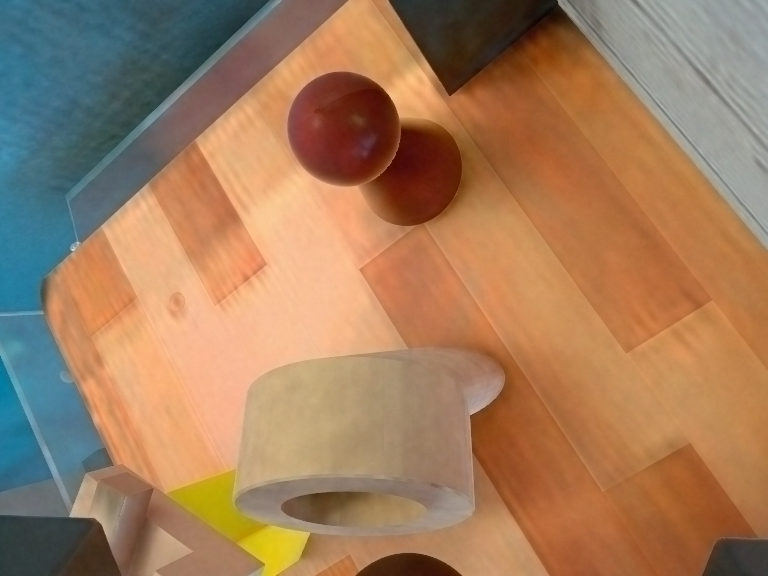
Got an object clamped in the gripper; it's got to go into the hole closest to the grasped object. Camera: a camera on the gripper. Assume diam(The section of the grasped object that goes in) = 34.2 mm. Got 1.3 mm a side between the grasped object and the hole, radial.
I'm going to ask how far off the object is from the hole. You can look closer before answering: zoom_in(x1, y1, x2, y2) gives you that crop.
zoom_in(240, 126, 690, 576)
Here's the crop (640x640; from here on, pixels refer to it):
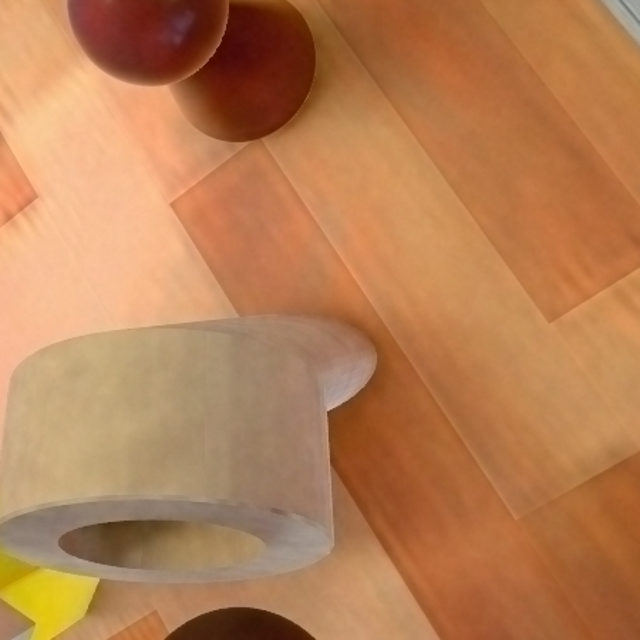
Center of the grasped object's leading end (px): [249, 609]
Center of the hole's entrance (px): [162, 547]
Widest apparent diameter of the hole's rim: 208 px
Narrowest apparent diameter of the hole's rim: 50 px
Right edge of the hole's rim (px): [266, 549]
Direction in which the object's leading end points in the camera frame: [0.10, -0.84, 0.54]
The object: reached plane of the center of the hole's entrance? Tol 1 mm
No
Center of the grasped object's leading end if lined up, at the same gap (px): [159, 613]
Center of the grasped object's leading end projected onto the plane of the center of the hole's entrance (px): [248, 541]
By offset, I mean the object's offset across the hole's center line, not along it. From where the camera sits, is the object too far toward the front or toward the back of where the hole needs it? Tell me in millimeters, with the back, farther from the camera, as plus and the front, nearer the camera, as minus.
-5.1 mm
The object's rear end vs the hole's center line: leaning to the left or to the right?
Left
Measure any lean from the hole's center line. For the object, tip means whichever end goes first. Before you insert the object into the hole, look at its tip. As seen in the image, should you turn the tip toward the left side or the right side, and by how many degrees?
The left side, 4.6 degrees
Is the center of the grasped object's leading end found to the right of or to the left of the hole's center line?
Right
